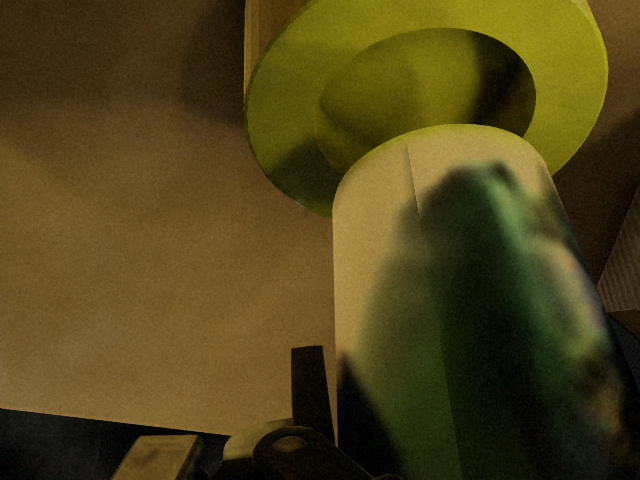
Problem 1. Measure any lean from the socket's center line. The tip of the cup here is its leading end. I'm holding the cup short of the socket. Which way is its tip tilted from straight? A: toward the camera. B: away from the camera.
A
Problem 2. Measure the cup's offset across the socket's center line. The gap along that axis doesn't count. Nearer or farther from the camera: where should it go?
nearer
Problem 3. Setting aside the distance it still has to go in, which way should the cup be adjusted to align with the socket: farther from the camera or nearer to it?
Nearer
